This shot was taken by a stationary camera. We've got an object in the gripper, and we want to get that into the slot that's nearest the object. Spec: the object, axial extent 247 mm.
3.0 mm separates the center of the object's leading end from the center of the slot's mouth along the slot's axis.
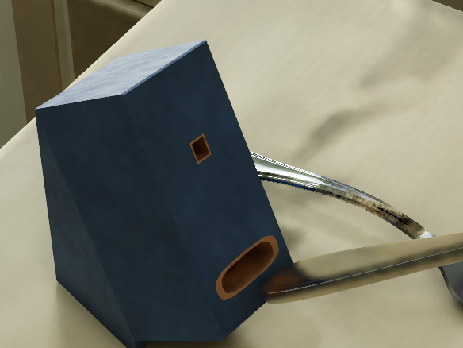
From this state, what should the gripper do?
Tilt the object's back end 8 degrees down in the image and 3 degrees towards the camera, pivoting on its leading end. Shift the object 5.9 mm up in the image and 6.0 mm towards the camera. Then push it straight in.
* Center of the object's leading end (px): (269, 285)
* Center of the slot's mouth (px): (247, 266)
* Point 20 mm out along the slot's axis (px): (299, 264)
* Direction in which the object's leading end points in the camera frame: [-0.73, 0.20, 0.66]
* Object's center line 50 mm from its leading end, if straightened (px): (406, 281)
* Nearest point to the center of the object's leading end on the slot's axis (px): (255, 266)
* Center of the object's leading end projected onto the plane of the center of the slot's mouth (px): (262, 286)
